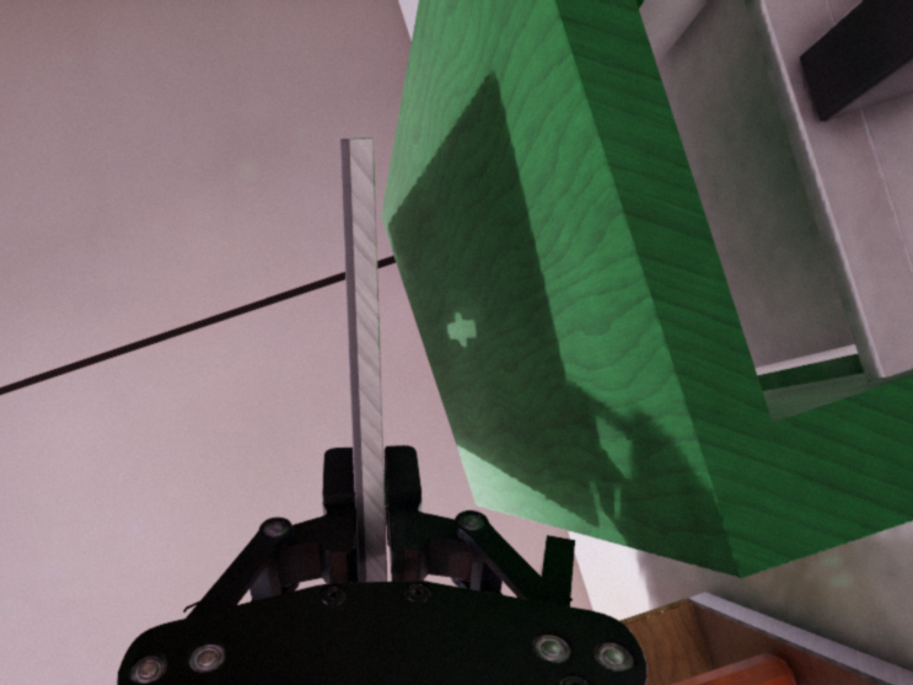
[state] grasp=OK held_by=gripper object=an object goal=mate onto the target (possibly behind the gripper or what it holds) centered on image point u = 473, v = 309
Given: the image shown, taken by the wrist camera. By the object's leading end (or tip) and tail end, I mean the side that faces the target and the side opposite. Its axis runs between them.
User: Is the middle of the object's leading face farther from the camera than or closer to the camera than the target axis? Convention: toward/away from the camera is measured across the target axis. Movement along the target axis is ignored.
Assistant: Farther

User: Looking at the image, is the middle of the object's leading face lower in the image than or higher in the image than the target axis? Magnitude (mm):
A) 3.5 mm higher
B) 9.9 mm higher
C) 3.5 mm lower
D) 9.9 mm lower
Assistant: D

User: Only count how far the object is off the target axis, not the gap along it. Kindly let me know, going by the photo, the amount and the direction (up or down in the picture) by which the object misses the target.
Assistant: Down, 9.9 mm

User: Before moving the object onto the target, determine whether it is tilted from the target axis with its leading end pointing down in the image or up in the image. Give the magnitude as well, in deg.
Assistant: 16° down

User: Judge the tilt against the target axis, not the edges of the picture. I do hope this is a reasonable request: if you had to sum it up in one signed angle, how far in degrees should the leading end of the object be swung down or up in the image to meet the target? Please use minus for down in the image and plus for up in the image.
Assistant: +16°

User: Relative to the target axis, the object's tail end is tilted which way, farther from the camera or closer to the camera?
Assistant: Farther

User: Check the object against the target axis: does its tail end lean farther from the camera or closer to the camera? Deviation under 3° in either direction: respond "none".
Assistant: Farther

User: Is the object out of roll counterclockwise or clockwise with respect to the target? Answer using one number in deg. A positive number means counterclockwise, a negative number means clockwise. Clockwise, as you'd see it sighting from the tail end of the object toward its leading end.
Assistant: -12

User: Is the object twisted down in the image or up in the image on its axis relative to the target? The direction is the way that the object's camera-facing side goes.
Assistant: Down

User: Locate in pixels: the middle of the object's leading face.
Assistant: [374, 373]

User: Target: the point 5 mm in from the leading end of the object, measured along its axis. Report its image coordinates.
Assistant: [360, 374]

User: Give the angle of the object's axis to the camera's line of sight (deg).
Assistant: 89

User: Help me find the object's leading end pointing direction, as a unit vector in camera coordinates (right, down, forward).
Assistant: [1.00, -0.04, -0.03]

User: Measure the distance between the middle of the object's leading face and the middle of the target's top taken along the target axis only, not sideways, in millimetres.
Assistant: 34.8

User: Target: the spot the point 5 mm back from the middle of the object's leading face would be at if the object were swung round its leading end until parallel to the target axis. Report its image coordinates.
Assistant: [360, 378]

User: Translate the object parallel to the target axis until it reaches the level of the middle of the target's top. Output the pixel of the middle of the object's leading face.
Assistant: [467, 342]
